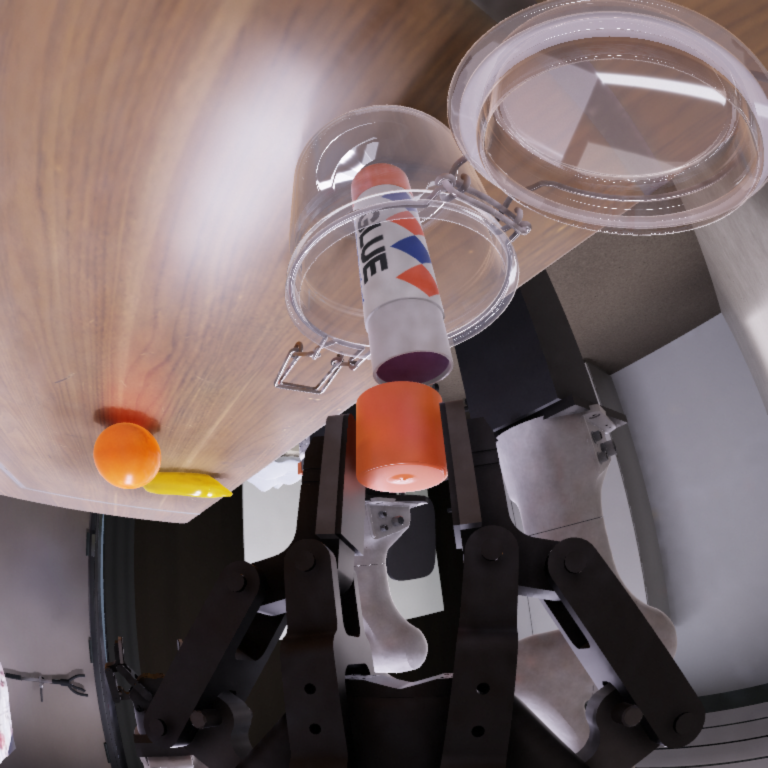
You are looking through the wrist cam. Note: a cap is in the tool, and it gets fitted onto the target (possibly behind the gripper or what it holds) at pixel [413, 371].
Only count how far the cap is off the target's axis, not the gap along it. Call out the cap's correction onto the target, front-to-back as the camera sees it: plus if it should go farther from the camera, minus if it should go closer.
-7 mm
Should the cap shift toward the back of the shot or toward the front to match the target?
Toward the front
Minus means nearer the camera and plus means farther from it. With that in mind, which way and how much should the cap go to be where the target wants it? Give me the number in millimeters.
-7 mm
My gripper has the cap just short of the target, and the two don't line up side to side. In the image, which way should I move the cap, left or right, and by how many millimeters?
Right, 6 mm
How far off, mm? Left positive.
6 mm
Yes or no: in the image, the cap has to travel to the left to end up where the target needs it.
No
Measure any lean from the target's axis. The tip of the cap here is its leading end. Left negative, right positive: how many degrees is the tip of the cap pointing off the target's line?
4°
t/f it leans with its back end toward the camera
true
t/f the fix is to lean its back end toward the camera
false
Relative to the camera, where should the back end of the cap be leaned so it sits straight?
Away from the camera
